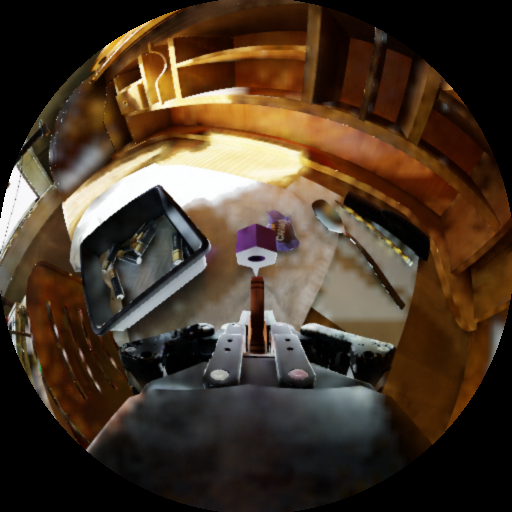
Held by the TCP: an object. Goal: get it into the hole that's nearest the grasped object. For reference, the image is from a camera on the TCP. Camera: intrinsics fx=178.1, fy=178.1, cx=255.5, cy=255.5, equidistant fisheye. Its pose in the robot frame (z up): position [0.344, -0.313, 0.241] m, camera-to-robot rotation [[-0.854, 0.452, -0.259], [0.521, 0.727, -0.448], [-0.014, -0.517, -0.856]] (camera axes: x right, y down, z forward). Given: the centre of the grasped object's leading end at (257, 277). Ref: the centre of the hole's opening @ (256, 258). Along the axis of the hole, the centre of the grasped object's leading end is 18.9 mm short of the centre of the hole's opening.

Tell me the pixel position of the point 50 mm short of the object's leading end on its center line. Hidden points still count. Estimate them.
(257, 330)

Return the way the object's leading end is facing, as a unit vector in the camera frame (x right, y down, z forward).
[0.00, -0.89, 0.46]

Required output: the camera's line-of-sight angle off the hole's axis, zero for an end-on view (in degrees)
60 degrees

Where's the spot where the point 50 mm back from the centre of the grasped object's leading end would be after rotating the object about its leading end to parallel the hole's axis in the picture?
(258, 330)

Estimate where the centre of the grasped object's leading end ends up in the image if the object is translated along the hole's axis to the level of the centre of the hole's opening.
(256, 260)

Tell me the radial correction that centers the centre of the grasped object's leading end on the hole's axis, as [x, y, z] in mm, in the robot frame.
[0.2, -0.1, 2.7]

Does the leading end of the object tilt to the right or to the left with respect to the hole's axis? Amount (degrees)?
Right, 1 degree
